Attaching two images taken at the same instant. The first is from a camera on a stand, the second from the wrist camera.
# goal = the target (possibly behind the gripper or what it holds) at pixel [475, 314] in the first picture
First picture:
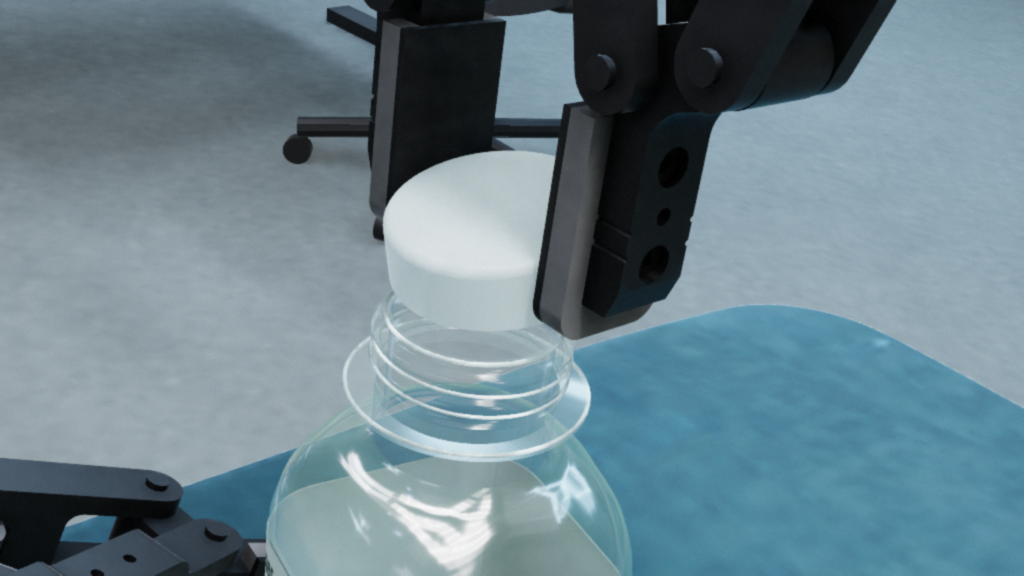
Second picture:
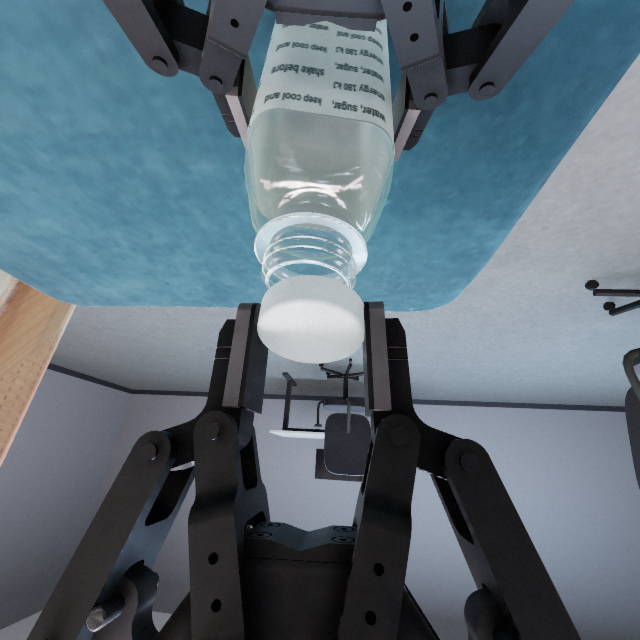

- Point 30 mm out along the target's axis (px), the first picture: [494, 153]
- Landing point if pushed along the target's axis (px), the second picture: [314, 294]
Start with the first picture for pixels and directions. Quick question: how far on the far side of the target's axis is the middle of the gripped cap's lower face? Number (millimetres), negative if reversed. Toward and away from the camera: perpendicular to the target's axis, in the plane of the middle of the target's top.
5.4
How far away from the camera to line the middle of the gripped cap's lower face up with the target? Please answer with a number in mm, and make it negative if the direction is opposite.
-5.4
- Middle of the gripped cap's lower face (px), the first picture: [501, 262]
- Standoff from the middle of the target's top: 7.8 mm
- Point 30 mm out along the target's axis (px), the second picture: [301, 364]
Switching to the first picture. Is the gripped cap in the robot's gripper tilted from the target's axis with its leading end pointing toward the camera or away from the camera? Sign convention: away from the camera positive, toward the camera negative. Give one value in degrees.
8
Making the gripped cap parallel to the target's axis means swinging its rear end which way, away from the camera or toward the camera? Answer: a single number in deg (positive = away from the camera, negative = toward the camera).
8
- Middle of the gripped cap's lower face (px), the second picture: [312, 312]
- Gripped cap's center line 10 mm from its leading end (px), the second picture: [311, 333]
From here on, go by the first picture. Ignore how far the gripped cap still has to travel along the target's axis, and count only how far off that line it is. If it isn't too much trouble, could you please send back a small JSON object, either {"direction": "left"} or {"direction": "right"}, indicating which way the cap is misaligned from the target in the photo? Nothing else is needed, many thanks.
{"direction": "right"}
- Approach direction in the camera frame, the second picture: [0.06, -0.91, 0.42]
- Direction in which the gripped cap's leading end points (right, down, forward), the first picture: [0.07, 0.81, 0.59]
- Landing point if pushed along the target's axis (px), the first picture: [496, 301]
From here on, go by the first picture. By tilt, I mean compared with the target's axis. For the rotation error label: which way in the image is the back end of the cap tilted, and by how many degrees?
Left, 10°
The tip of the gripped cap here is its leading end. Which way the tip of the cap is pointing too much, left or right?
It points too much to the right.
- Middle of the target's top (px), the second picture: [307, 286]
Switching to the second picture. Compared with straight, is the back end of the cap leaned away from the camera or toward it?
Toward the camera
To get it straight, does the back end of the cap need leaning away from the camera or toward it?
Away from the camera
